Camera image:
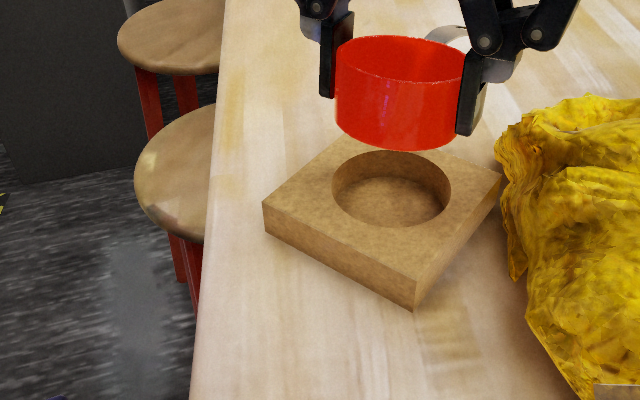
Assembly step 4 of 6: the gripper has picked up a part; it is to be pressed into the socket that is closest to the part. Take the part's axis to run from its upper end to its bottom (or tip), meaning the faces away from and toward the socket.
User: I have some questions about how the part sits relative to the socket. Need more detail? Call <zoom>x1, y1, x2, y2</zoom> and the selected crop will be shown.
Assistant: <zoom>250, 20, 500, 270</zoom>
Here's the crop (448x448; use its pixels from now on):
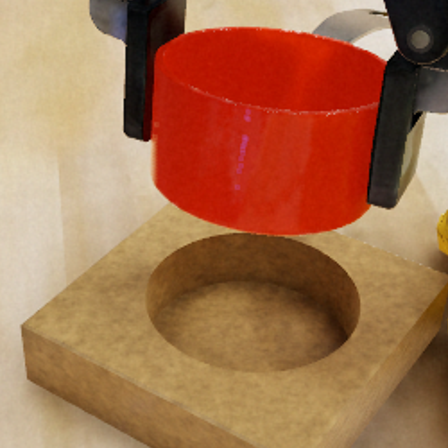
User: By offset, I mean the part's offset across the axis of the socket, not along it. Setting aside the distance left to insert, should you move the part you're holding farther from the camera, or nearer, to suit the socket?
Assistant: Nearer
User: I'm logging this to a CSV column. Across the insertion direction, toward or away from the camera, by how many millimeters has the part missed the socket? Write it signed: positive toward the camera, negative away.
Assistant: -4.0
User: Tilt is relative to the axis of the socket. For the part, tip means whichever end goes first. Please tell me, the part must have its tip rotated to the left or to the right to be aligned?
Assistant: To the right.
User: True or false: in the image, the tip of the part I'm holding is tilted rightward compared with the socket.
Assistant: False
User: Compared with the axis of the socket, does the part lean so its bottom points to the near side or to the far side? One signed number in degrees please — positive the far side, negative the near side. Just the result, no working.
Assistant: -8.9
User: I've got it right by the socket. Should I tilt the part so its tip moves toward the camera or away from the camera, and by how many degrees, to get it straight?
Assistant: Tip away from the camera, 8.9°
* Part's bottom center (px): [260, 184]
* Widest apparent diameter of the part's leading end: 223 px
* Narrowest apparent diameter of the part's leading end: 96 px
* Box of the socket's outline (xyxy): [145, 233, 360, 371]
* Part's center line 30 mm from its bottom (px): [277, 77]
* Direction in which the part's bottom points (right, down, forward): [-0.07, 0.83, 0.55]
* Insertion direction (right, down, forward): [0.02, 0.74, 0.67]
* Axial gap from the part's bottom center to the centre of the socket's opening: 36.5 mm
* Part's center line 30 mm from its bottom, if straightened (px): [268, 84]
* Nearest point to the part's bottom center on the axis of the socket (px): [259, 193]
